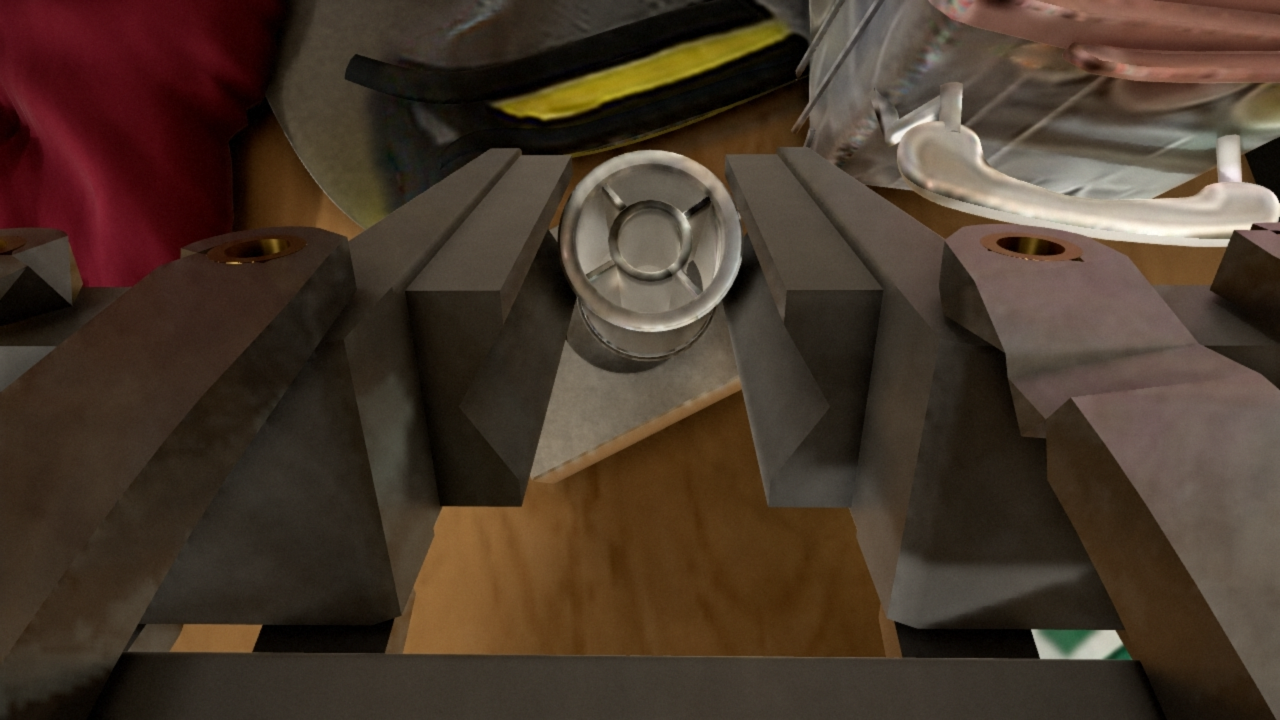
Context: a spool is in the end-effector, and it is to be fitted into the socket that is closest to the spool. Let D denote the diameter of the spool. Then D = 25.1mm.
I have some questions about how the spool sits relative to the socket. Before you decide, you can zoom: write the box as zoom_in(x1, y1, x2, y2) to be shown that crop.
zoom_in(530, 150, 850, 470)
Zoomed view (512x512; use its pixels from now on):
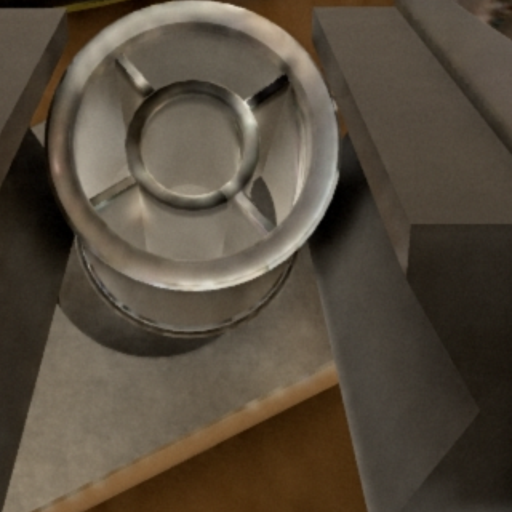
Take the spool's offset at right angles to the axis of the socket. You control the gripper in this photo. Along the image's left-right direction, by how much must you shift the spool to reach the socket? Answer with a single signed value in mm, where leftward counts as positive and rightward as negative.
+4 mm
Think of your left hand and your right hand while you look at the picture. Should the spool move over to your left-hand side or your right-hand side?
It should move over to the left-hand side.
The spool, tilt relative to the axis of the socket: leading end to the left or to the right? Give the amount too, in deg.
Right, 0.3°
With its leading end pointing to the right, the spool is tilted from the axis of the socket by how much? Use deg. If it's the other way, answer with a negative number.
0.3
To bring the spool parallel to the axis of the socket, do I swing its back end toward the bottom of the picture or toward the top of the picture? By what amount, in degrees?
Up, 4.3°
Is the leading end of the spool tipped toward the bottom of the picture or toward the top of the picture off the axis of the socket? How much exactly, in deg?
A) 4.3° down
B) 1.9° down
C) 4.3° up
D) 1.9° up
C
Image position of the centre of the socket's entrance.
x=154, y=247
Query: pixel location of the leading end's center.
x=188, y=224
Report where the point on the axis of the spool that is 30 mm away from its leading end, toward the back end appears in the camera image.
x=192, y=152
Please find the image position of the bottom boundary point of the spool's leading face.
x=188, y=338
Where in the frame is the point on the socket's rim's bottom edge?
x=153, y=357
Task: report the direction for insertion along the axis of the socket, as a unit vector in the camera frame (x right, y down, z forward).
[-0.01, 0.18, 0.98]
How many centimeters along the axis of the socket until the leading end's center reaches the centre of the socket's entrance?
Unclear when looking along the axis: about 0.5 to 2 cm. A side view would help.
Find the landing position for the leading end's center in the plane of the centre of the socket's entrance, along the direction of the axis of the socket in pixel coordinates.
x=187, y=246
